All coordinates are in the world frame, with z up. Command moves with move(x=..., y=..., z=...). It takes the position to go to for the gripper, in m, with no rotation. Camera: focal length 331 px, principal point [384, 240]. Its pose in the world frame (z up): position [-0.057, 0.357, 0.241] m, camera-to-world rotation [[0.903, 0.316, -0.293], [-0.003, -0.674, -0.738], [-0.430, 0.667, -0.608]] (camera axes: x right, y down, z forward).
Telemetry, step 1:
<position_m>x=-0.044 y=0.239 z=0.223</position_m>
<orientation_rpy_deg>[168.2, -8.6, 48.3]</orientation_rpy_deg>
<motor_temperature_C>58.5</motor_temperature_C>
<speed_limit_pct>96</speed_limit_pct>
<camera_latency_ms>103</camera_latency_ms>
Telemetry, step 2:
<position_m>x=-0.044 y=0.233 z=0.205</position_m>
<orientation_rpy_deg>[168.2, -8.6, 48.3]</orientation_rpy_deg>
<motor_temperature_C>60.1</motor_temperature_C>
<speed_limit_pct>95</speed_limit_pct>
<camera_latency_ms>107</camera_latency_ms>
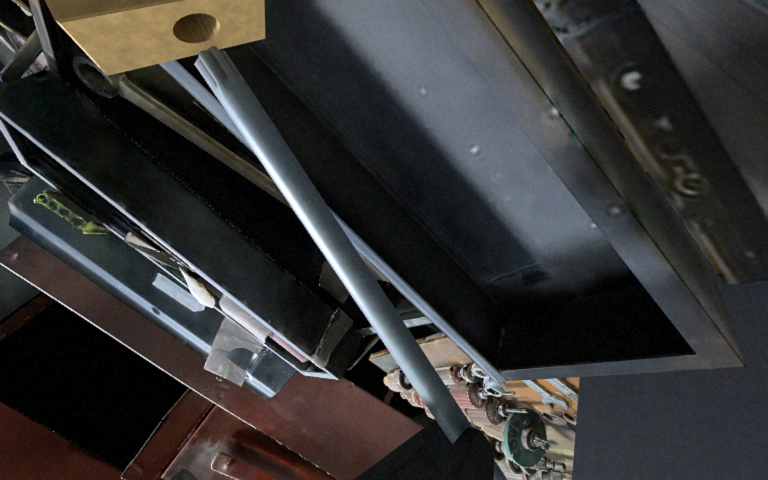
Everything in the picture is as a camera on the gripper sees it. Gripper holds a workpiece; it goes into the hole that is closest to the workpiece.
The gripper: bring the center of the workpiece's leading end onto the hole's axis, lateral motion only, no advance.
move(x=-0.045, y=0.232, z=0.204)
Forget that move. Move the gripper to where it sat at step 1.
move(x=-0.044, y=0.239, z=0.223)
